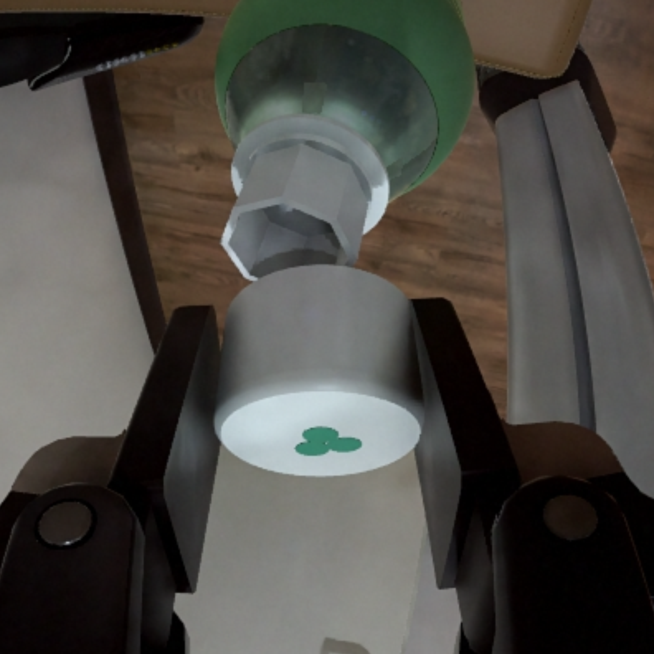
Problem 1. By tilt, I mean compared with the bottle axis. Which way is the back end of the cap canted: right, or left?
It's canted right.
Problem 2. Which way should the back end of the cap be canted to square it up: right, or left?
It should be canted left.
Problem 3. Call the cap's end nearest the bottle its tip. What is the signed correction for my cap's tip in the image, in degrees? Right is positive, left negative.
12°
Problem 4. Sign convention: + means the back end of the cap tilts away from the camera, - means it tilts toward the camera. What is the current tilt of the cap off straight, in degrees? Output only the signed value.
-3
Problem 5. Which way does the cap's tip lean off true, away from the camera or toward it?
Away
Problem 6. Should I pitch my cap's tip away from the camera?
No.
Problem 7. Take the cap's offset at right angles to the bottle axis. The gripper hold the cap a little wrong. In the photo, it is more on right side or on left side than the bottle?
Right side
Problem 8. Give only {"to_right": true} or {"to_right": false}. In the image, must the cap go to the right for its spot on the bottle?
{"to_right": false}
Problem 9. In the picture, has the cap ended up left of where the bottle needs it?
No
